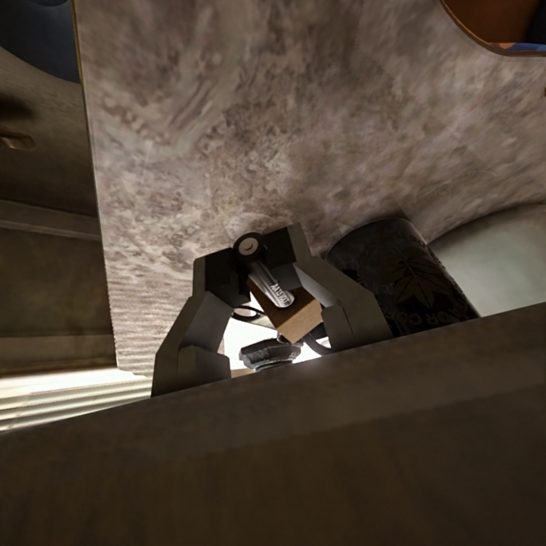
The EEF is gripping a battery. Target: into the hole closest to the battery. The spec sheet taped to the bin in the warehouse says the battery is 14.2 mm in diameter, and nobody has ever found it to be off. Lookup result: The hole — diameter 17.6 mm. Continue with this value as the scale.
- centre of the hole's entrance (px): (282, 295)
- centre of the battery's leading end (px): (283, 295)
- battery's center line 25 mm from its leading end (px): (269, 275)
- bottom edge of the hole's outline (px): (282, 309)
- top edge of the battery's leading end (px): (282, 284)
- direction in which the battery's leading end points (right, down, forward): [0.30, 0.46, 0.84]
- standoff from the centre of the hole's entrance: 2.3 mm
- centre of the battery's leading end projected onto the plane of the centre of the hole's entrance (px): (284, 297)
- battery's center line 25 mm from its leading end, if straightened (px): (269, 275)

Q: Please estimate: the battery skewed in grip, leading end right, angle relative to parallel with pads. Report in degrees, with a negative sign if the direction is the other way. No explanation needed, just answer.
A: 0

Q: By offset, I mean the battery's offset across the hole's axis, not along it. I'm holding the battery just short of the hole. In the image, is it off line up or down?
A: down

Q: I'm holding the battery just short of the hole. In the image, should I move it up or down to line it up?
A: up

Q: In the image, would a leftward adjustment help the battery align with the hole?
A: Yes

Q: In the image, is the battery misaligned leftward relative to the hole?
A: No
